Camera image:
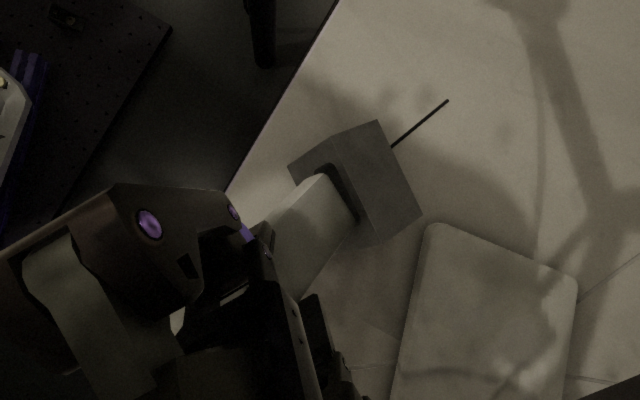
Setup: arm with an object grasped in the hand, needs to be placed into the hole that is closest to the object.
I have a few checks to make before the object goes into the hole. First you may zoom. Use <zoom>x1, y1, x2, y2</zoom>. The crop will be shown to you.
<zoom>200, 120, 400, 320</zoom>
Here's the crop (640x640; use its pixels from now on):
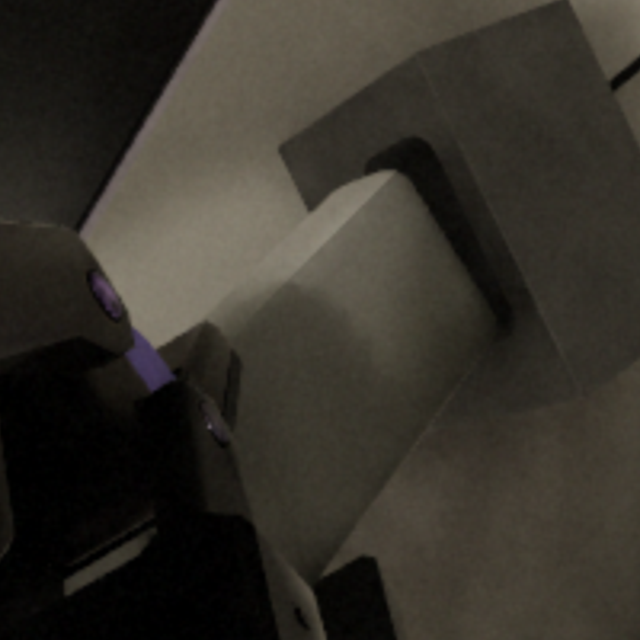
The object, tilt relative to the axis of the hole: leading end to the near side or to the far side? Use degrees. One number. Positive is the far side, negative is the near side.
6
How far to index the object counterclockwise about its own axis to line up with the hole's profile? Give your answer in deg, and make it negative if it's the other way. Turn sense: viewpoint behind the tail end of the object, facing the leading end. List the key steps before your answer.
Across its leading end, its midline runs from (373,174) to (472,329)
Matched to the hole, that would run from (366,178) to (480,327)
So it's rolled about 6° clockwise
Answer: 6
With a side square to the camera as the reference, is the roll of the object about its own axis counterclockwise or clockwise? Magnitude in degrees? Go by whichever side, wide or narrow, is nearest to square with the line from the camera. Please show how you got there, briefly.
Across its leading end, its midline runs from (373,174) to (472,329)
Square to the camera, that would run from (352,191) to (496,316)
So it's rolled about 23° clockwise
Answer: 23° clockwise
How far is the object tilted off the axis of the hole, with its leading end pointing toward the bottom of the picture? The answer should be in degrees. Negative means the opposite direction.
-15
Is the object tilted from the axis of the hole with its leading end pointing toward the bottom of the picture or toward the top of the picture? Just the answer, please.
Up
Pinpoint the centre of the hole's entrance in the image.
(436,246)
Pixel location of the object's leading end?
(424,253)
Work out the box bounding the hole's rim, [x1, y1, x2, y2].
[356, 127, 524, 356]
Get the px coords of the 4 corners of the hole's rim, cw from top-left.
(356,166), (422,127), (524,334), (449,356)
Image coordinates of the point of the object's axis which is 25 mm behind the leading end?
(357,330)
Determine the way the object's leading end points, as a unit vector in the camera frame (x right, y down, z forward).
[0.50, -0.55, 0.67]
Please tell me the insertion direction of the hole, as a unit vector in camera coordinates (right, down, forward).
[0.71, -0.36, 0.60]
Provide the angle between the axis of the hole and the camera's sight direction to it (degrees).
50
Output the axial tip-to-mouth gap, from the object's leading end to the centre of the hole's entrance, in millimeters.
5.2
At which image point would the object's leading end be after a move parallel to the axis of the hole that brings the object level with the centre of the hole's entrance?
(442,244)
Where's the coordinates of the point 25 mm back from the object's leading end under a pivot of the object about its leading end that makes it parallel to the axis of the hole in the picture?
(328,304)
